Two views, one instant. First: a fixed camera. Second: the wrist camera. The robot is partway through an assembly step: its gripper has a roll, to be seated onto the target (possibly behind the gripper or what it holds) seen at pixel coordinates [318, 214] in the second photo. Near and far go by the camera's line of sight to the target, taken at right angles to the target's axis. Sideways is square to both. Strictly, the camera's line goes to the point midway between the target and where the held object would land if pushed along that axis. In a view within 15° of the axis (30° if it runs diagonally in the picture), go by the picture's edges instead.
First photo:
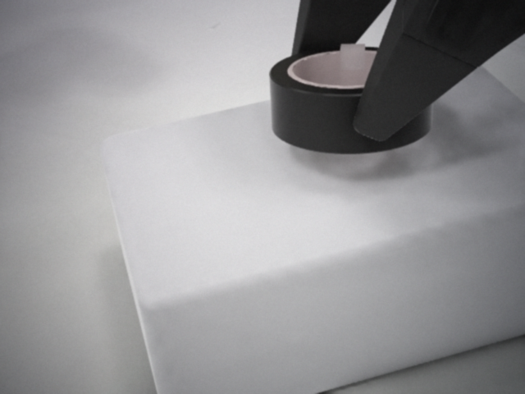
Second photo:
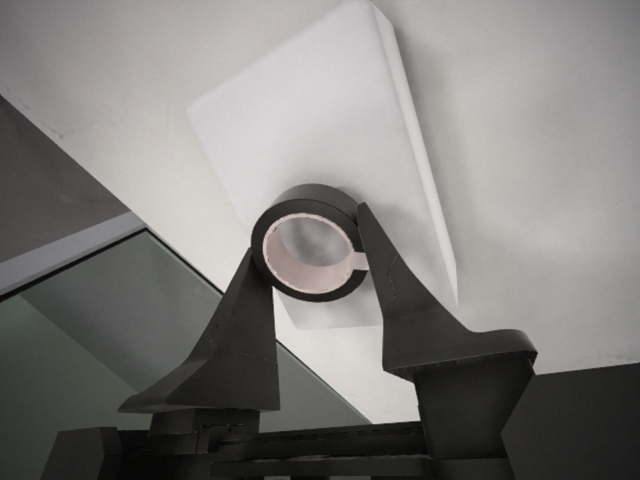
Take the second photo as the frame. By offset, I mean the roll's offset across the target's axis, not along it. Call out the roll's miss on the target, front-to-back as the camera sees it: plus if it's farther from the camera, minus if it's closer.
+3 mm
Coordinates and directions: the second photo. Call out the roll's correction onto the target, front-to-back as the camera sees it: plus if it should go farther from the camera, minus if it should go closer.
-3 mm
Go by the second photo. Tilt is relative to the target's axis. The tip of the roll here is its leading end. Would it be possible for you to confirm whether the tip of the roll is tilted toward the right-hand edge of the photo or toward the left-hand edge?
It is tilted toward the left-hand edge.
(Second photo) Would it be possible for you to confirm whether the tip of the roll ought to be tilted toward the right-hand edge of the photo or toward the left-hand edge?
It ought to be tilted toward the right-hand edge.
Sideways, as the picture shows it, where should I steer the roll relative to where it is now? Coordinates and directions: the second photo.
Further left
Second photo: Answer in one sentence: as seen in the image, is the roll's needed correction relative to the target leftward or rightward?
Its needed correction is leftward.
